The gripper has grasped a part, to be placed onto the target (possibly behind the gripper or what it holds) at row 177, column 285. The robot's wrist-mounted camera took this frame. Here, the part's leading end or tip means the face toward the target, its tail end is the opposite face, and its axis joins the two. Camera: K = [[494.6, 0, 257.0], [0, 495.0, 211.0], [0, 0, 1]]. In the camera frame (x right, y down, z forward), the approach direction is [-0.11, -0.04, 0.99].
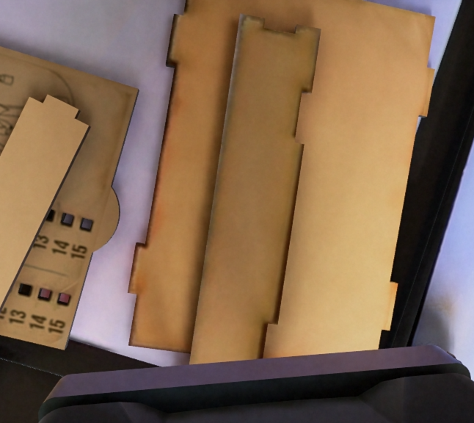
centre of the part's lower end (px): (246, 234)
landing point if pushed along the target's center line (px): (245, 233)

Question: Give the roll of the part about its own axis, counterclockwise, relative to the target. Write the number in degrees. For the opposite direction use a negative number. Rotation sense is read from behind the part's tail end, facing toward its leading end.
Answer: 1

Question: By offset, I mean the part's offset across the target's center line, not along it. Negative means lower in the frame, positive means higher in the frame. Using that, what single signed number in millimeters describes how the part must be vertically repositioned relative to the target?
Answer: +18.0 mm

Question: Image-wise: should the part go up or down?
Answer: Up
